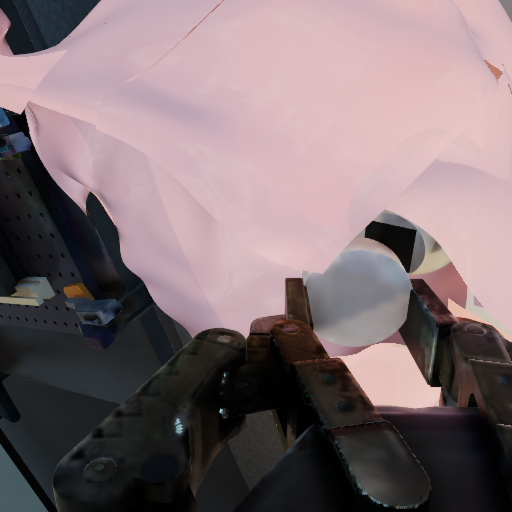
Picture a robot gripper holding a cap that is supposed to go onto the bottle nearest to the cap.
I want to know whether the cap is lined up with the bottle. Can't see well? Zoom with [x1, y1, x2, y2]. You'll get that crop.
[280, 170, 490, 380]
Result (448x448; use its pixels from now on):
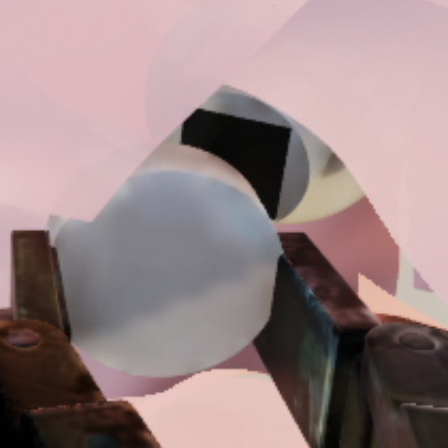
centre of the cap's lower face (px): (154, 245)
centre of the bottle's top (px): (229, 163)
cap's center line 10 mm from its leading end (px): (161, 272)
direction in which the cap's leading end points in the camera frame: [0.08, -0.39, 0.92]
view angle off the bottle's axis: 32°
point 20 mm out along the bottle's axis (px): (198, 212)
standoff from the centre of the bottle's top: 32.6 mm
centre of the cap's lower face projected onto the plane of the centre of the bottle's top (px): (211, 163)
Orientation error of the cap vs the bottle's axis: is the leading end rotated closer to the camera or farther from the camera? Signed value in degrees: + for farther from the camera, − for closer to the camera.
19
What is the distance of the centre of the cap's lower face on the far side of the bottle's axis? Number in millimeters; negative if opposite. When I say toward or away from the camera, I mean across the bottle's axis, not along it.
2.4
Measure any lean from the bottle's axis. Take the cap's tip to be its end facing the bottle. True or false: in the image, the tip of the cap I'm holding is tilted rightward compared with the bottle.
False
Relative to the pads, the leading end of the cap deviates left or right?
right
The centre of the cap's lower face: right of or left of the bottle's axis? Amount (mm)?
left, 3.1 mm
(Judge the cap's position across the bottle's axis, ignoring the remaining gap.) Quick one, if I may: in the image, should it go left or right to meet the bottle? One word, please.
right
